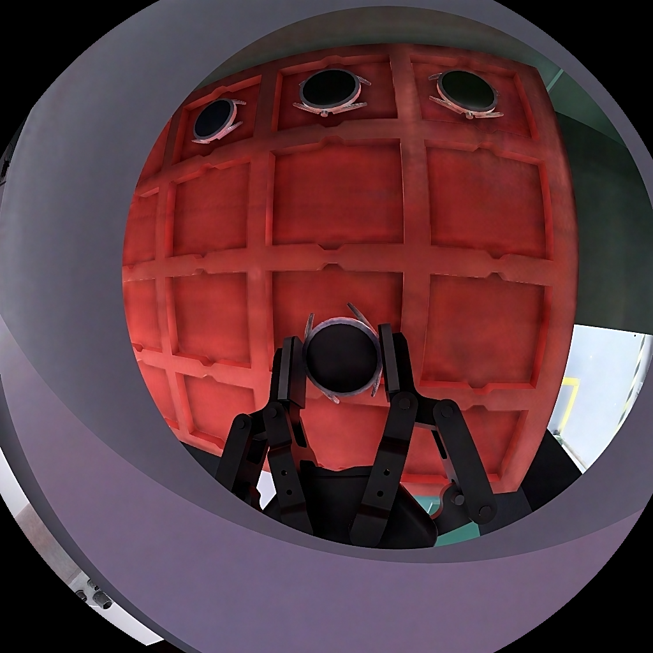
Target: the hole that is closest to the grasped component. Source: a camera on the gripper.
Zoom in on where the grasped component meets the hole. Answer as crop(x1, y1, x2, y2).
crop(190, 130, 500, 440)
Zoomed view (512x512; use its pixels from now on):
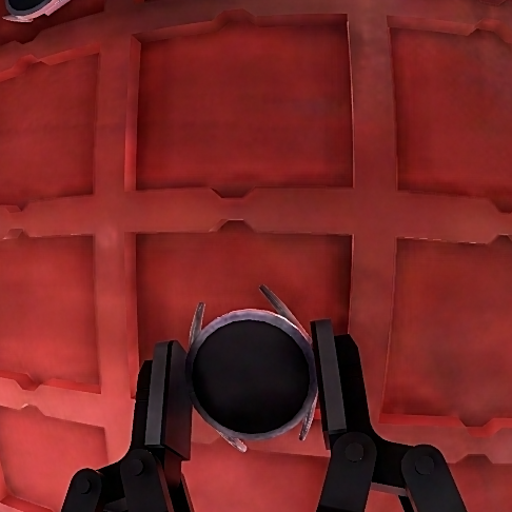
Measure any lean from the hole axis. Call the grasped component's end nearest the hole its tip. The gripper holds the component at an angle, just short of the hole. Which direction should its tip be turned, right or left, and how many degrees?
Right, 3 degrees
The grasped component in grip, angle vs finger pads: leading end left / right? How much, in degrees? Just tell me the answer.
left, 1°
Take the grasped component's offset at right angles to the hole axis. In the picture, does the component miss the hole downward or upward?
It misses downward in the picture.
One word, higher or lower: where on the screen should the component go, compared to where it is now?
higher
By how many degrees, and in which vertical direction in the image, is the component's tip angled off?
3° down
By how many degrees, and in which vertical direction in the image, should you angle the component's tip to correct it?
3° up
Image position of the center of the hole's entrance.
x=230, y=324
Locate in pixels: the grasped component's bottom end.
x=253, y=371
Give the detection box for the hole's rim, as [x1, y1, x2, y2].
[123, 221, 355, 430]
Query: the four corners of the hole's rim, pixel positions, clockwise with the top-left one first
x=123, y=221, x=355, y=221, x=340, y=430, x=130, y=407
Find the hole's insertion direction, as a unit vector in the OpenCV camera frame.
[0.25, -0.20, 0.95]
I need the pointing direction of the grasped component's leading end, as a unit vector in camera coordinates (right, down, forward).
[0.20, -0.14, 0.97]
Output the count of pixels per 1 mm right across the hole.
2.5
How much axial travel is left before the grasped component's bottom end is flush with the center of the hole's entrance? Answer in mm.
13.8 mm
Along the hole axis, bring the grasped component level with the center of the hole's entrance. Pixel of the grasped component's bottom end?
x=260, y=360
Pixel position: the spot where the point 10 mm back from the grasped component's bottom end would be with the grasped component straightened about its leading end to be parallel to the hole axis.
x=248, y=380
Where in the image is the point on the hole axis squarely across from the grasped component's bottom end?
x=221, y=332
